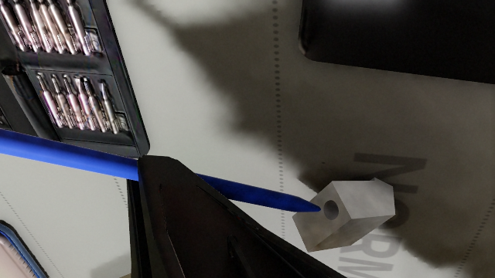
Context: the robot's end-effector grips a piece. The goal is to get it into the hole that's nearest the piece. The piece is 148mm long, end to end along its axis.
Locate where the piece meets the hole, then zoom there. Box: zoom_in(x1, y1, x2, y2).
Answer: zoom_in(250, 158, 370, 278)
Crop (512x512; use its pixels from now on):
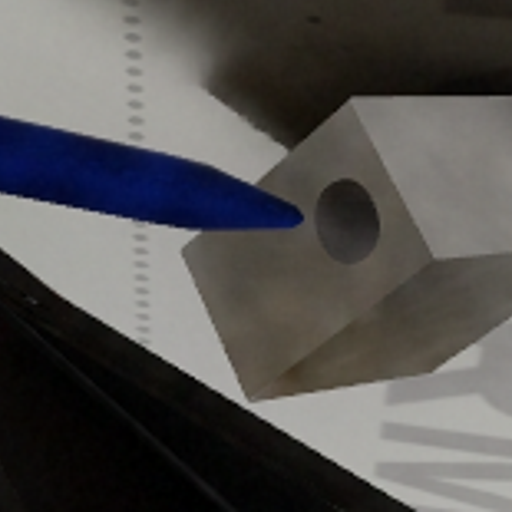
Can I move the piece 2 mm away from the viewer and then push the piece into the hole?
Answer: No. Swing the piece's tail end 12.0° toward the bottom of the picture and 4.4° toward the viewer, pivoting on its leading end. Then make that move, and slide it straight in.
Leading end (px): (300, 218)
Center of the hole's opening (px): (346, 221)
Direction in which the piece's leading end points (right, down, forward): [0.84, 0.25, 0.48]
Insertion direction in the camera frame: [0.80, 0.06, 0.60]
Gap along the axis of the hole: 8 mm
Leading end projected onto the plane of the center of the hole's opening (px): (359, 214)
